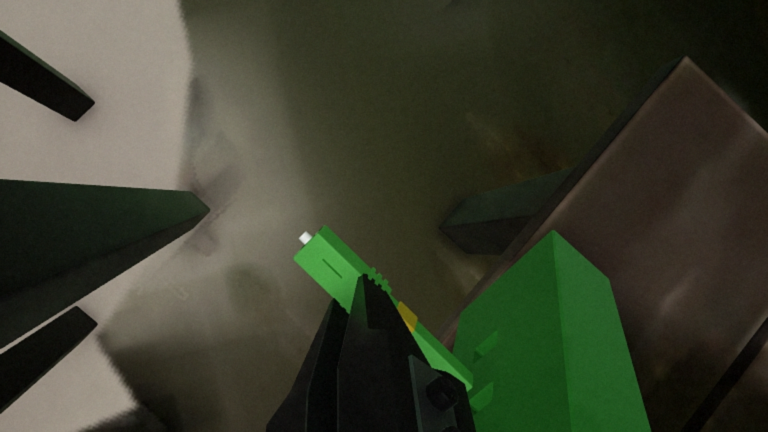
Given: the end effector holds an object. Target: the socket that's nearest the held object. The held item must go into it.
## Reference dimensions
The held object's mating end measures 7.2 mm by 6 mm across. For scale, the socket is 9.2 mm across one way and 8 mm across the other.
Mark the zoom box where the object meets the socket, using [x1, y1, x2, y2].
[410, 322, 520, 432]
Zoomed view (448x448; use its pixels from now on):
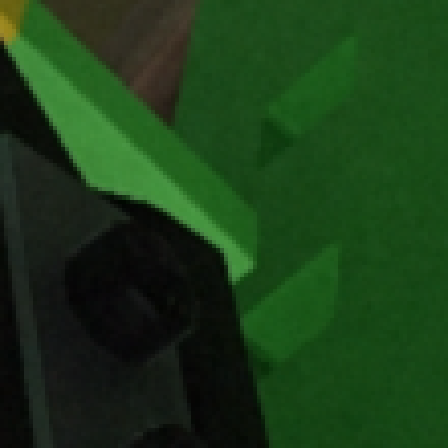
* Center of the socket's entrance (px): [281, 323]
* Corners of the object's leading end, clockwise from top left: [173, 286], [262, 213], [260, 267], [168, 342]
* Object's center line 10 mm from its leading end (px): [92, 158]
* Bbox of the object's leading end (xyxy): [168, 213, 262, 342]
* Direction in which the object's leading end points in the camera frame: [0.71, 0.70, 0.07]
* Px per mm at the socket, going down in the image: 17.8
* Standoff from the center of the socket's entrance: 4 mm
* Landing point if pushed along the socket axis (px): [265, 320]
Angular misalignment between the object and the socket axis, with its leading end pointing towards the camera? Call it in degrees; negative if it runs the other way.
0
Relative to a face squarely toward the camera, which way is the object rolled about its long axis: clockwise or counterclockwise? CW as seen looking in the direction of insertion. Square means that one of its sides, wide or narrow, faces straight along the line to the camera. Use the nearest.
Clockwise
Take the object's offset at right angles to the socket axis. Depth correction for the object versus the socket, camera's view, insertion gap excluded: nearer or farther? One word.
nearer
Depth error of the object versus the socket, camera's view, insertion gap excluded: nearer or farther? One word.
farther
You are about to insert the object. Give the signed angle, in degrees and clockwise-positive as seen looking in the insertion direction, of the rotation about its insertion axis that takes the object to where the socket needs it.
+6°
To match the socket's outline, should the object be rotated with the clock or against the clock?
with
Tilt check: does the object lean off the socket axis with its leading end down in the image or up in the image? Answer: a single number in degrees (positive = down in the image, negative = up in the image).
3
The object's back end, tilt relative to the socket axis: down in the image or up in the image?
Up
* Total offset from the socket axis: 2 mm
